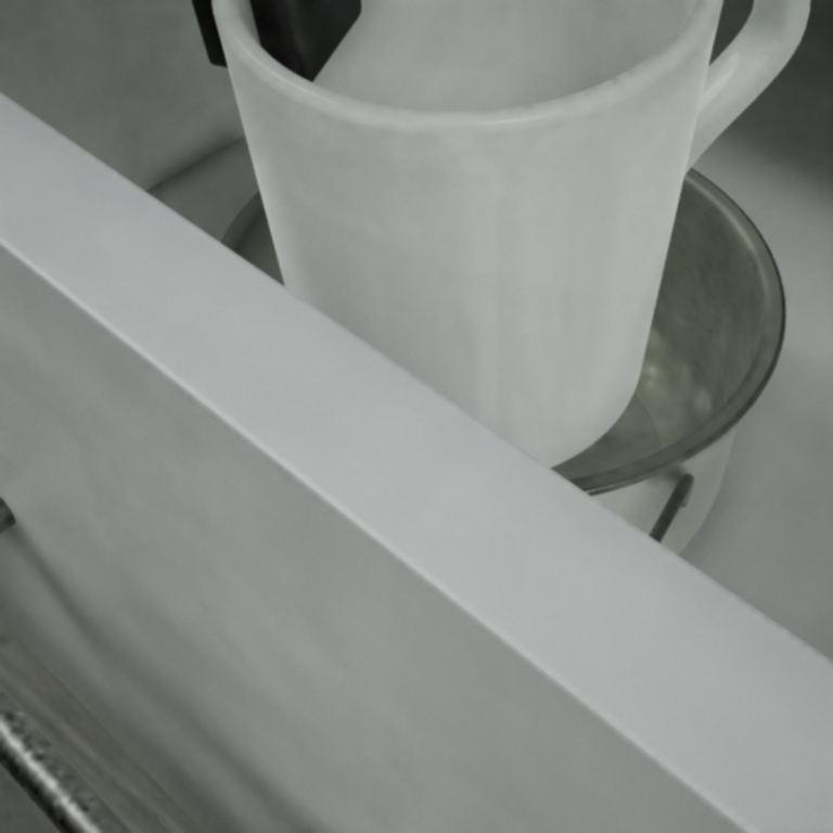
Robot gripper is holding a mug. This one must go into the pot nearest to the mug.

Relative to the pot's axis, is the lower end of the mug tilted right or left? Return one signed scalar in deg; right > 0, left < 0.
1.9

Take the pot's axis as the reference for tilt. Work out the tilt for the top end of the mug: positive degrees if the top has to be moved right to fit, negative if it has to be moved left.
+1.9°

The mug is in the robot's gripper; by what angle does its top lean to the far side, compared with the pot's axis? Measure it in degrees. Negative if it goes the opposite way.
-5.1

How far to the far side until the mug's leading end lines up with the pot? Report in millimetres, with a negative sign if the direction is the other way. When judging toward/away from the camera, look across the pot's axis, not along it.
26.7

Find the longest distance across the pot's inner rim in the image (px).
541 px

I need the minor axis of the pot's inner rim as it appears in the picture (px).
361 px

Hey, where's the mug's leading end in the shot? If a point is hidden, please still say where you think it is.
(473, 346)

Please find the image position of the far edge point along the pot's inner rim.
(498, 120)

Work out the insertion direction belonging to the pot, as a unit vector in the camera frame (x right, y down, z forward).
[0.01, 0.67, 0.74]

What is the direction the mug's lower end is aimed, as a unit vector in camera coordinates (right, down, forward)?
[0.05, 0.61, 0.79]

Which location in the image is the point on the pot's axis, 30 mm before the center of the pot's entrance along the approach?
(499, 157)

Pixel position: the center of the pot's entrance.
(493, 275)
